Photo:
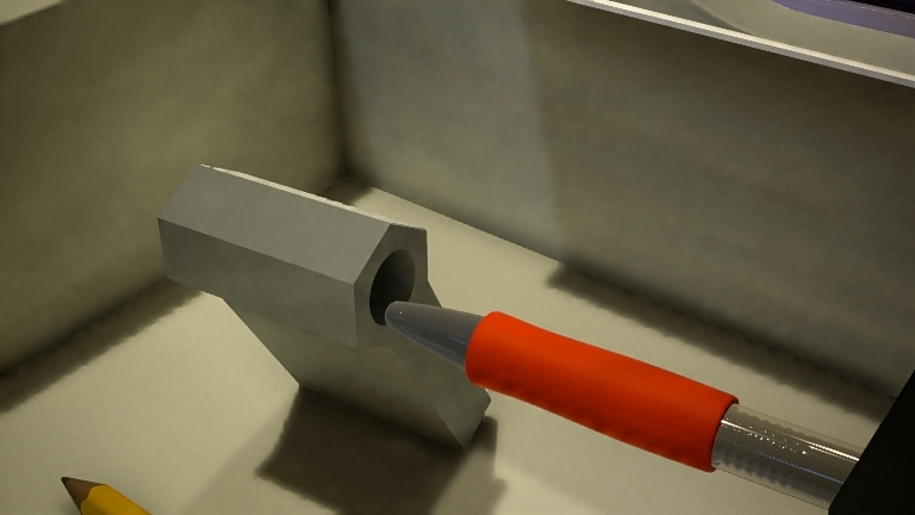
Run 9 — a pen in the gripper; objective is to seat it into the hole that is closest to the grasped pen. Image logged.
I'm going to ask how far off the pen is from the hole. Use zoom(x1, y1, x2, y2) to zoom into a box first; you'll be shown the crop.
zoom(290, 170, 630, 510)
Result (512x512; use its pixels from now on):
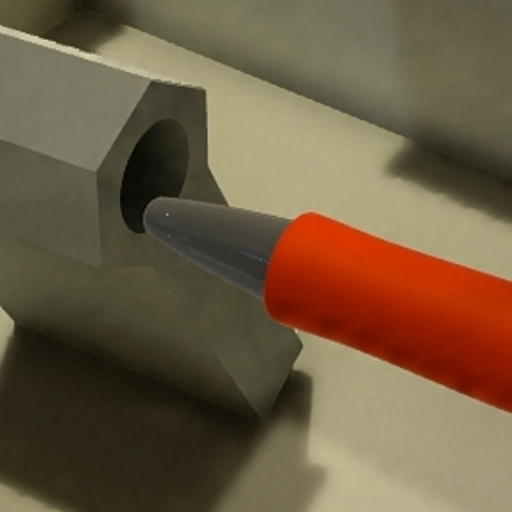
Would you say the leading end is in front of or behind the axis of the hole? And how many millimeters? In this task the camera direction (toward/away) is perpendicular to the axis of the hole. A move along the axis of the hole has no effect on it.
2.7 mm in front
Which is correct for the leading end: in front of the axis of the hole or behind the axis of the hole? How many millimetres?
2.7 mm in front
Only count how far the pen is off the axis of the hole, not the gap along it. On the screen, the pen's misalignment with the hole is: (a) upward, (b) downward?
(b) downward
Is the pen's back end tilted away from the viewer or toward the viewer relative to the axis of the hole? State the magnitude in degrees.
1° away
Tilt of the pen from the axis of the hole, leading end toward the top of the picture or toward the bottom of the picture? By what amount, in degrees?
1° up
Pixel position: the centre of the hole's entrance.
x=155, y=176
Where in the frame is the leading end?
x=152, y=214
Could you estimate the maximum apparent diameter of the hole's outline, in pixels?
119
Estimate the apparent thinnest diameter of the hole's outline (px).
60
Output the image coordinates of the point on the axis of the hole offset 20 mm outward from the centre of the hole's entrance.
x=315, y=230
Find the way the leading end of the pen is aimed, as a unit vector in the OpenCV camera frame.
[-0.84, -0.28, 0.46]
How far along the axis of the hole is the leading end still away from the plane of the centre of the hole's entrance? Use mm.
2.8 mm
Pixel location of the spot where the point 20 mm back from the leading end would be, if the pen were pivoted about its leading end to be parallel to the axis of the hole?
x=316, y=271
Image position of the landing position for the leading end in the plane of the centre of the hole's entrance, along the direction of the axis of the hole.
x=130, y=206
